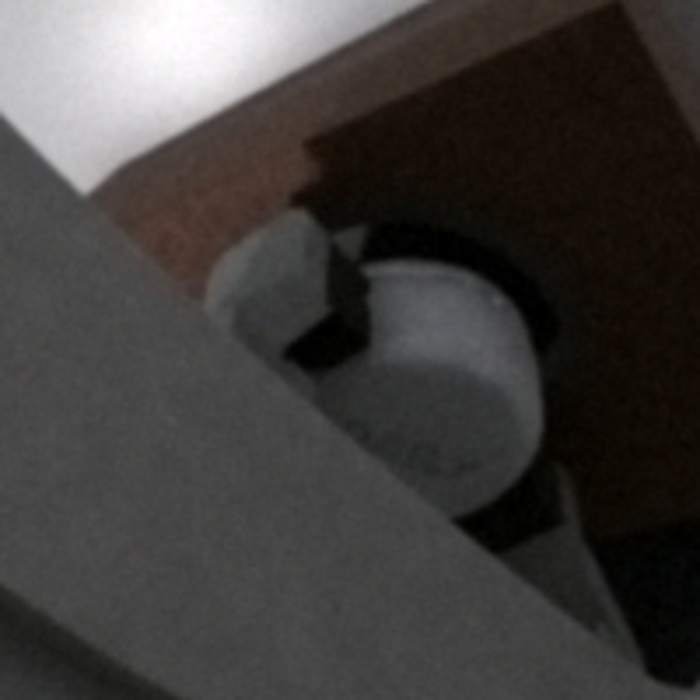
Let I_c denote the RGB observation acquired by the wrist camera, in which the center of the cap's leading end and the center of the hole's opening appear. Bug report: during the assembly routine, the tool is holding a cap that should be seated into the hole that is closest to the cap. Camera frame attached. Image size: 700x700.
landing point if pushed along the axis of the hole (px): (414, 324)
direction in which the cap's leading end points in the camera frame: [-0.08, -0.45, 0.89]
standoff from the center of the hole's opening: 9.3 mm
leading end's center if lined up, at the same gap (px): (406, 373)

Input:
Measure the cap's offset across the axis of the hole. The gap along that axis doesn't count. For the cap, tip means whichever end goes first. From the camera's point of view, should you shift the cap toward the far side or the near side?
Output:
The far side

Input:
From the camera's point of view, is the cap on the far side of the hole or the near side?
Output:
The near side
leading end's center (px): (401, 363)
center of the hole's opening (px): (418, 334)
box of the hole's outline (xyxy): [286, 222, 558, 429]
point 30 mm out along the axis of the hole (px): (373, 471)

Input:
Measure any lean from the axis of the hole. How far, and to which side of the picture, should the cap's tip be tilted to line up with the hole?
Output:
16° to the right

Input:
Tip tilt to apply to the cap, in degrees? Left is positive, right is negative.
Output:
-16°

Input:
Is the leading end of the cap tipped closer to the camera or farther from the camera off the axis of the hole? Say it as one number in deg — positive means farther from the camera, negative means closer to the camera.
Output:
+8
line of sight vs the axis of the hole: 44 degrees
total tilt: 18 degrees
